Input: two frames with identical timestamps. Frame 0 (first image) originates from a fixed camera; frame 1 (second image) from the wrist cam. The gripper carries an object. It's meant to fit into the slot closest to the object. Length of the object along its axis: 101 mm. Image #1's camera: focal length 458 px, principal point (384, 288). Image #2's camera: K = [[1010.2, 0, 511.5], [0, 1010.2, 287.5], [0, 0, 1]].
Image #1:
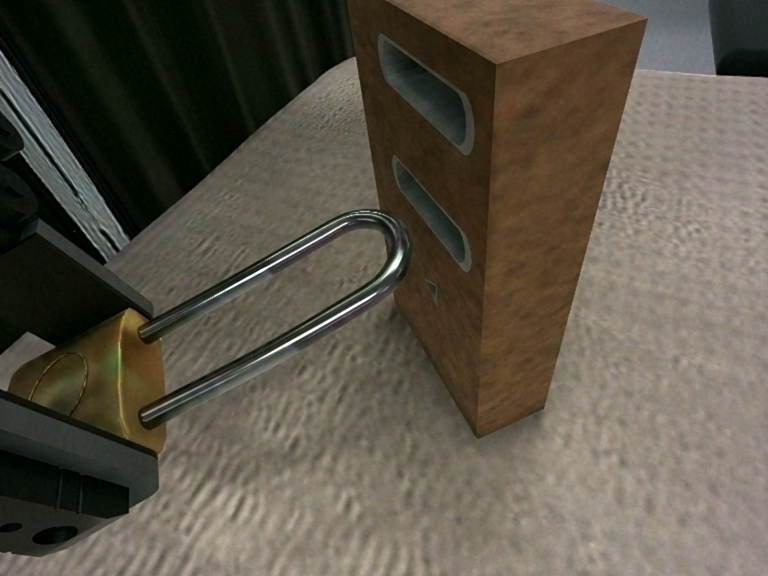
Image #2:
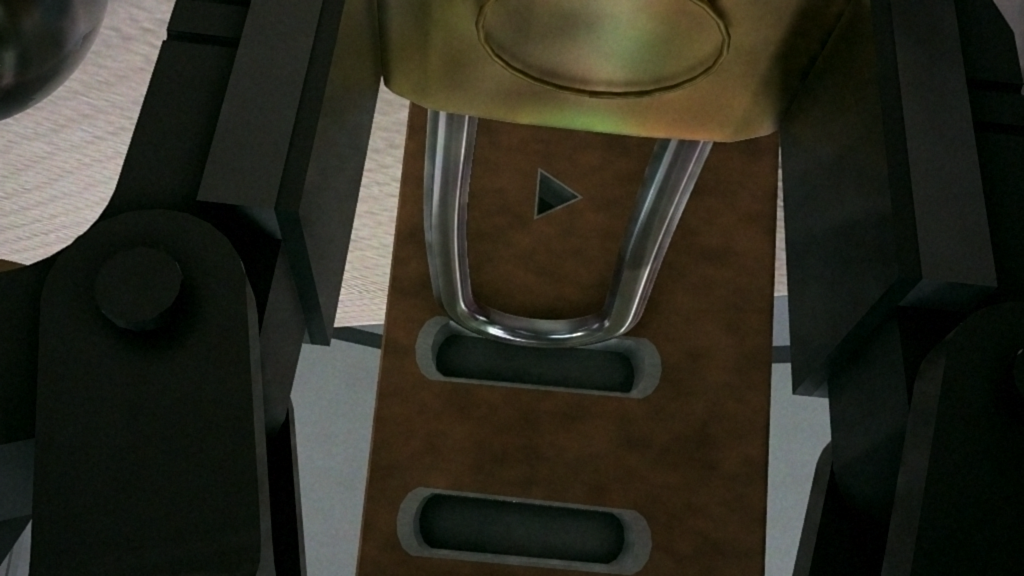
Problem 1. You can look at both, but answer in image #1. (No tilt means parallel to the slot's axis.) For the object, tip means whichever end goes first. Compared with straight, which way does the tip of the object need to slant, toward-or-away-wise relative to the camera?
Away from the camera
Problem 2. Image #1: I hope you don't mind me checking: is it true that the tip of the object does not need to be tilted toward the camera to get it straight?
Yes
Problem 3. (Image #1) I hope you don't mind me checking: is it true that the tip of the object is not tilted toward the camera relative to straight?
No
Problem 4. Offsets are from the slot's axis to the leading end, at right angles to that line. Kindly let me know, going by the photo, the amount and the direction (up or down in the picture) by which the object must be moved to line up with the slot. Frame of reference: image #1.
Up, 2 mm
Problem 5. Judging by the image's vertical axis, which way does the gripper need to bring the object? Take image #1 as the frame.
Up
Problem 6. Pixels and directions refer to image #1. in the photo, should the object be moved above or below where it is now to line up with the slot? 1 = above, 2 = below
1
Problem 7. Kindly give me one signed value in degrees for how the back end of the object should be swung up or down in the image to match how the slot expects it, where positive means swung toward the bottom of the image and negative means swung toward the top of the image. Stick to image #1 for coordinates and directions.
-9°
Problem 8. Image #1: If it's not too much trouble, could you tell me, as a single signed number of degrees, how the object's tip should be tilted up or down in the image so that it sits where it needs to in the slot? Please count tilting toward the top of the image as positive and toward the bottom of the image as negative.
-9°
